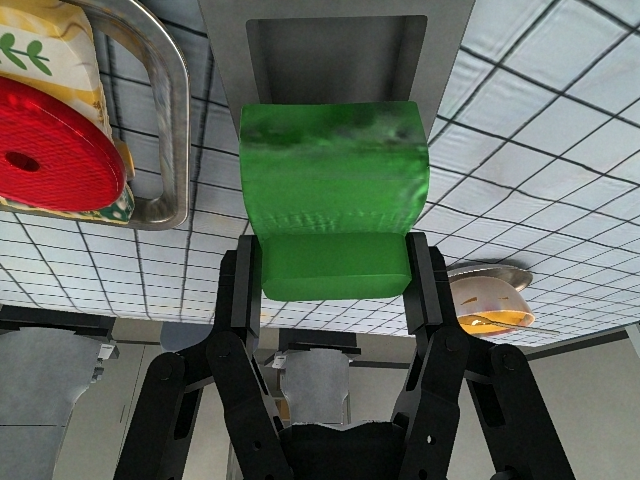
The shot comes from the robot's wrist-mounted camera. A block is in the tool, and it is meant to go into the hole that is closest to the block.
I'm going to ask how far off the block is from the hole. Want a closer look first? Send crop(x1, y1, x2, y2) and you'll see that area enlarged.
crop(150, 0, 520, 370)
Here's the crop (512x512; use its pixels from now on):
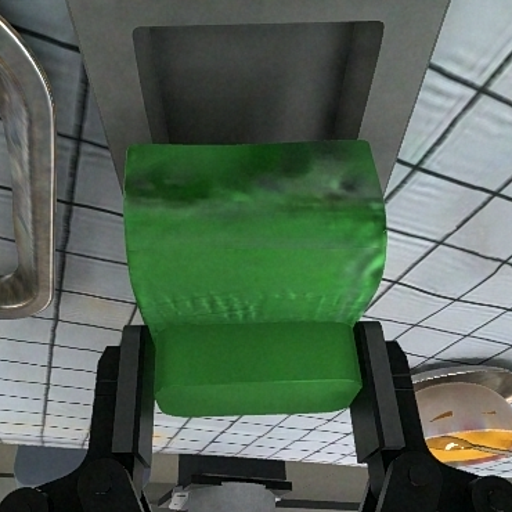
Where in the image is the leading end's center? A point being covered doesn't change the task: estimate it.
(244, 221)
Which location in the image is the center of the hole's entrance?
(255, 134)
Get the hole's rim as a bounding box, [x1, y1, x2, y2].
[128, 20, 387, 211]
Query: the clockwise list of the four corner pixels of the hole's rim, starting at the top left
(128, 27), (387, 20), (341, 207), (165, 211)
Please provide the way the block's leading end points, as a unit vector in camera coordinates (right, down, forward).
[-0.04, -0.88, 0.47]
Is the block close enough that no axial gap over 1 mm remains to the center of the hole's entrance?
No
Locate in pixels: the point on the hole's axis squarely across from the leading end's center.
(258, 188)
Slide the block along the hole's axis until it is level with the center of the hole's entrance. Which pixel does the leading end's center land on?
(242, 168)
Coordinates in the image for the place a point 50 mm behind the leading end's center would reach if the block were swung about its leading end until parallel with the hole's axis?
(250, 360)
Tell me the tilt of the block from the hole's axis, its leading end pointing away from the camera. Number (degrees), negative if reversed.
-2
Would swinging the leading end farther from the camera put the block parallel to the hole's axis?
Yes
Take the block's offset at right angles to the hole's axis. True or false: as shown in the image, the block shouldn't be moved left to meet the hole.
True
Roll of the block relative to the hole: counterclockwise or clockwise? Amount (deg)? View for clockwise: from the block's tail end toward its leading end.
Clockwise, 1°
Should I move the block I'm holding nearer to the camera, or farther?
I should move it nearer.
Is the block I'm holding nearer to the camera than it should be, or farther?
It's farther than it should be.
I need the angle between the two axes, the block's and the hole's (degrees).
3°
